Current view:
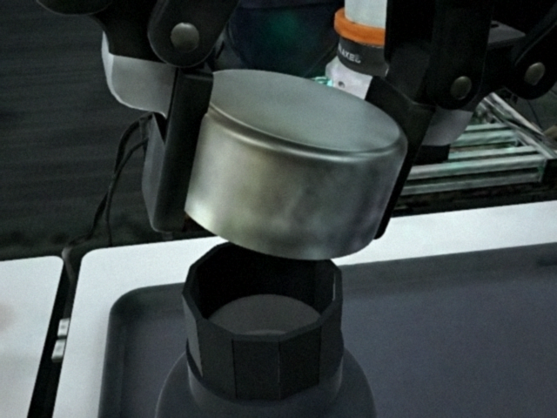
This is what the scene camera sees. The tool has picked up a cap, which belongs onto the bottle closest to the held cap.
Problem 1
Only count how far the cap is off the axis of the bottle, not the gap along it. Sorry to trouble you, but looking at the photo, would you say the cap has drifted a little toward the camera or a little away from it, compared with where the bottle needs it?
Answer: toward
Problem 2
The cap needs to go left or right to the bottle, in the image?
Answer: Left
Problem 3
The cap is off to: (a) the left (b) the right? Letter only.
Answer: b
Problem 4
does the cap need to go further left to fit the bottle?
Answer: yes
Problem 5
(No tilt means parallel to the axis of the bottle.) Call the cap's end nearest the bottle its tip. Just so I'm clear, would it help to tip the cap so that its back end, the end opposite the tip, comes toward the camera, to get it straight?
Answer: Yes
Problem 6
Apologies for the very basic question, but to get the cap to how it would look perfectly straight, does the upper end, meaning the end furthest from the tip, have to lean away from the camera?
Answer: No
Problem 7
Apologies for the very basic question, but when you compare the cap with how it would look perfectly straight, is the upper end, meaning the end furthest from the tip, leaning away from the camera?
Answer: Yes
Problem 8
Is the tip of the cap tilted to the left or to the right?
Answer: The tip is tilted to the left.
